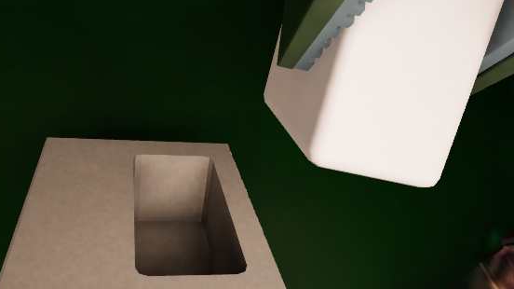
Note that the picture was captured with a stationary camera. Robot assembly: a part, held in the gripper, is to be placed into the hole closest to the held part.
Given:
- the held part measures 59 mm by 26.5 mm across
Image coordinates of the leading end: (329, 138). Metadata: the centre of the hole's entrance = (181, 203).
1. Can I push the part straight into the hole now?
No. Tilt the part's back end 5 degrees left and 11 degrees towards the camera, pivoting on its leading end. Roll it 8 degrees counterclockwise, as seen from its back end. Shift the part 36.1 mm left and 10.0 mm away from the camera. Then push it straight in.

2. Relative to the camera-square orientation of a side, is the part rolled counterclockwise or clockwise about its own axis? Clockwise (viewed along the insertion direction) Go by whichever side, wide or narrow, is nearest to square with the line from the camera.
Counterclockwise
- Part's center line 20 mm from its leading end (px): (352, 58)
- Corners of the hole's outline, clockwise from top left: (132, 154), (211, 156), (249, 274), (135, 276)
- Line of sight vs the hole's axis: 56 degrees
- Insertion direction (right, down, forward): [-0.12, 0.91, 0.40]

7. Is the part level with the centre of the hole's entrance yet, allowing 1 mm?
No
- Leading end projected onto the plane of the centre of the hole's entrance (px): (302, 247)
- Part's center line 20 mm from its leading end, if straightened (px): (348, 60)
